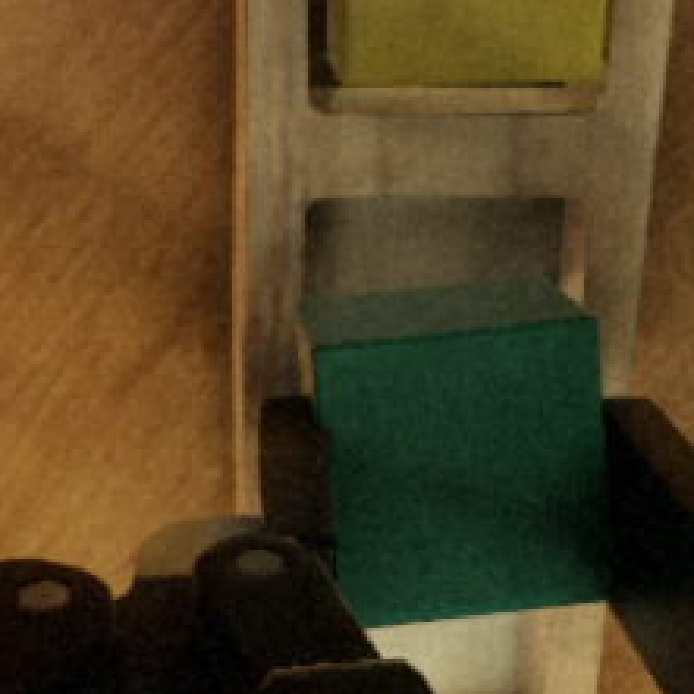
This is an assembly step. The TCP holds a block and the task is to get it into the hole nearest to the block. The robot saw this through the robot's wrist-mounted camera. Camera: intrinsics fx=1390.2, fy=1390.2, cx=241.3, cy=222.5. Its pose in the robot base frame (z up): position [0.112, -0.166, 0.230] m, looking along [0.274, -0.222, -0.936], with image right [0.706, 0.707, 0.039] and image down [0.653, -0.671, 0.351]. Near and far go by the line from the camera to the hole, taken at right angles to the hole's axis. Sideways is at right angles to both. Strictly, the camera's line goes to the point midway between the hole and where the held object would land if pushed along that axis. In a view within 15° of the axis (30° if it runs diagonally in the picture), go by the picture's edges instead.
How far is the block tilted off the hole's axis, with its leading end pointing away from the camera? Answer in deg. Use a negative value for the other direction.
9.9
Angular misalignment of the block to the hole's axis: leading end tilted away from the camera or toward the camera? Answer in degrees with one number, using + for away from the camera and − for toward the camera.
9.9
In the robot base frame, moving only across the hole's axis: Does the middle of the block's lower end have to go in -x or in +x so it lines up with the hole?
-x
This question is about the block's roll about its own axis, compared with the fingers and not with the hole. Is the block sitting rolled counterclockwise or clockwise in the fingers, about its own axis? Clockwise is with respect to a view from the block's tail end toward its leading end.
counterclockwise
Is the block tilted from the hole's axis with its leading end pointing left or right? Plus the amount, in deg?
left, 4.1°
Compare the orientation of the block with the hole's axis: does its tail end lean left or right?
right
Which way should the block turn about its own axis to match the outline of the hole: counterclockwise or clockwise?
clockwise
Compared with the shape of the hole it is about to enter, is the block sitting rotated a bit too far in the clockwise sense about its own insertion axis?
No
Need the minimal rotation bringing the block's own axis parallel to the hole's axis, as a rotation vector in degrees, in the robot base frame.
[8, 7, 0]
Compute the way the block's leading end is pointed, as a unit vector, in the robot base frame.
[0.13, -0.13, -0.98]
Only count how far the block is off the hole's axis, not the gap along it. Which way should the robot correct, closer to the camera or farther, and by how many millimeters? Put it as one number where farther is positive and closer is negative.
-4 mm
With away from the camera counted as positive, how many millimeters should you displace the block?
-4 mm
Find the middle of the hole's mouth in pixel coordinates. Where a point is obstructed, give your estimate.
[440, 335]
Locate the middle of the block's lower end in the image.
[429, 413]
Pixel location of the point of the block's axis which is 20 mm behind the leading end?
[460, 467]
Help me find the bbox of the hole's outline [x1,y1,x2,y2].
[296, 196, 595, 464]
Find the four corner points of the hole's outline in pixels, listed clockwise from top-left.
[303, 197], [595, 196], [567, 461], [296, 464]
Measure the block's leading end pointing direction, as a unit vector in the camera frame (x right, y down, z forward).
[-0.04, -0.17, 0.98]
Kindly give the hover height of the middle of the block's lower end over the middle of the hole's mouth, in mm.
11 mm
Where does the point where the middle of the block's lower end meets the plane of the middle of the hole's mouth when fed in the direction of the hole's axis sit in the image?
[416, 374]
